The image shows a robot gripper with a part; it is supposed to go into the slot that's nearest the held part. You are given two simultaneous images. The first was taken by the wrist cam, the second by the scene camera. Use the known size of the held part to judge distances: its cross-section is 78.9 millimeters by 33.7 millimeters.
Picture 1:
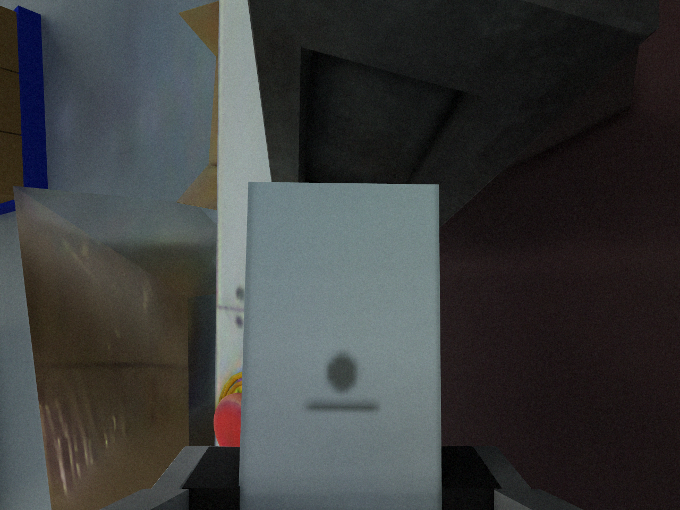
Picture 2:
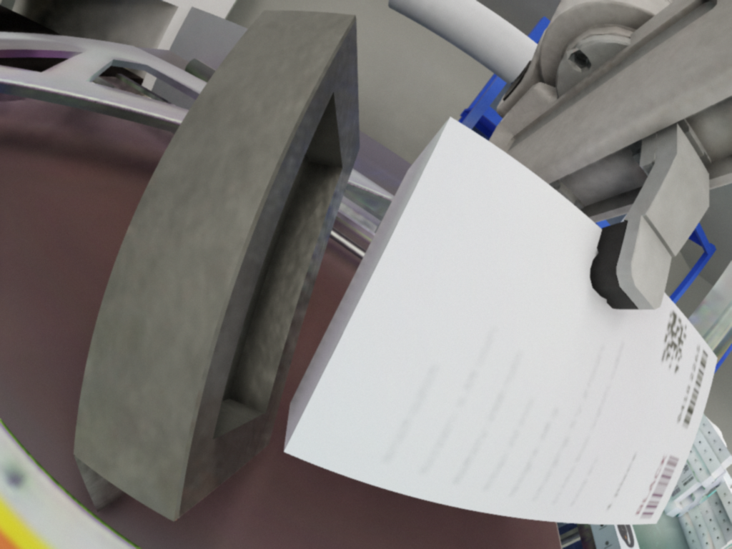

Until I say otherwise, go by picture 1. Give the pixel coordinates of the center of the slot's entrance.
(359, 169)
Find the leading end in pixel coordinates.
(341, 220)
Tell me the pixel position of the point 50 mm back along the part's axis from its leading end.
(338, 407)
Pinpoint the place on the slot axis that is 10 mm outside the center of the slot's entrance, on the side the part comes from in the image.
(352, 200)
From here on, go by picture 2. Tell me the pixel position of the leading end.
(360, 275)
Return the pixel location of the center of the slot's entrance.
(290, 266)
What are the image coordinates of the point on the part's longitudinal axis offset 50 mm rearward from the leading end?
(518, 358)
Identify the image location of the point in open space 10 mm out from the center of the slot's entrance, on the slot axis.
(328, 276)
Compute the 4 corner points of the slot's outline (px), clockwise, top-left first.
(333, 91), (342, 168), (265, 412), (212, 439)
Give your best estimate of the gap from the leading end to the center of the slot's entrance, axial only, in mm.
18 mm
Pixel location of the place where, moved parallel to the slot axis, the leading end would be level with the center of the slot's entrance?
(291, 257)
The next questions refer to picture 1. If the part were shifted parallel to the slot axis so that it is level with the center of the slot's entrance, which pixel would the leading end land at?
(354, 164)
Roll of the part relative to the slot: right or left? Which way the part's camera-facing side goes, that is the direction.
Left
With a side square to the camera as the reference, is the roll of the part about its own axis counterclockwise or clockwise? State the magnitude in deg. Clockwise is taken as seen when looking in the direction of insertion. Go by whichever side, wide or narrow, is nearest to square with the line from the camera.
Clockwise, 1°
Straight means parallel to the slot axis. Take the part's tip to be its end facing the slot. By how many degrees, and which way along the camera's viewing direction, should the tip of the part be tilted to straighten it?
11° away from the camera
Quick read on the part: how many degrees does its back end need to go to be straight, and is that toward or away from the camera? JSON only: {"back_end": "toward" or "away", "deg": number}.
{"back_end": "toward", "deg": 11}
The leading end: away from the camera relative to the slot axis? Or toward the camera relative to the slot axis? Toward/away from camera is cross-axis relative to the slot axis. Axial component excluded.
Toward
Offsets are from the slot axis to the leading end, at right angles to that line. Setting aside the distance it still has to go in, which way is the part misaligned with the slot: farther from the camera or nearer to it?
Nearer
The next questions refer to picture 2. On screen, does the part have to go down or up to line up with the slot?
Down
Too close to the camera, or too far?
Too close.
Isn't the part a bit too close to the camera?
Yes
